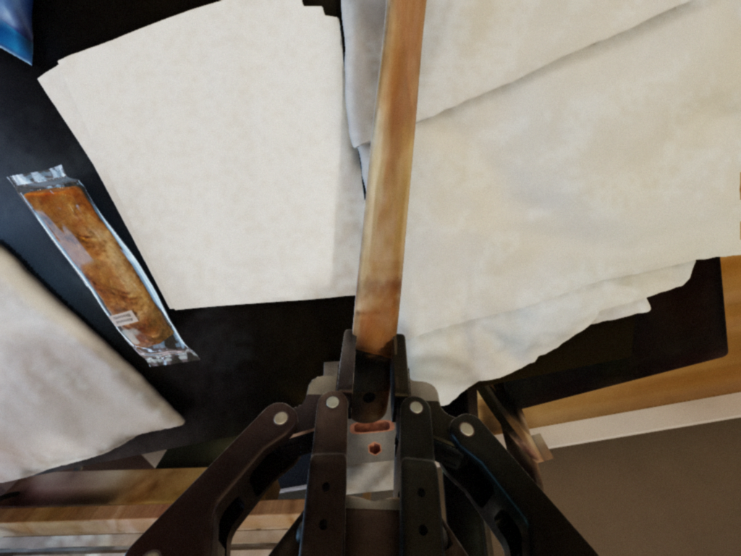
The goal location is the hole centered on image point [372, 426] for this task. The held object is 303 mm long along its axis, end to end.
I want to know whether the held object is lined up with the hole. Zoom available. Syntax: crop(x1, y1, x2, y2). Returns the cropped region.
crop(220, 280, 470, 530)
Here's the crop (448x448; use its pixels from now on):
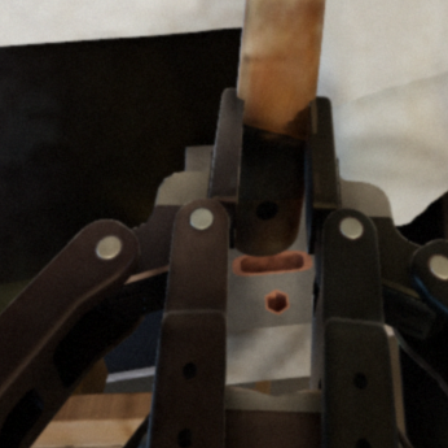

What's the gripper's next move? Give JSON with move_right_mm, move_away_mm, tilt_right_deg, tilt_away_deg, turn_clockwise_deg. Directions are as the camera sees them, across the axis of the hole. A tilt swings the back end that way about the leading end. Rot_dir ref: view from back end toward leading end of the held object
{"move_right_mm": 3.6, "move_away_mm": 13.2, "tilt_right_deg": -3, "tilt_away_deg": -2, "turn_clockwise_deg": 0}
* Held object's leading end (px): x=262, y=248
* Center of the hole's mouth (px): x=272, y=262
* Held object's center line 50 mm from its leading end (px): x=272, y=126
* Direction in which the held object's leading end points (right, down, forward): [-0.07, 0.91, 0.41]
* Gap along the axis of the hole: 24 mm
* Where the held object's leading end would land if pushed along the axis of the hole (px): x=261, y=295
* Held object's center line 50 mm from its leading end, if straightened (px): x=263, y=130
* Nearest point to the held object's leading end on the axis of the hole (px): x=273, y=216
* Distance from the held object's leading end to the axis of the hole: 14 mm
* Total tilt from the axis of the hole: 4°
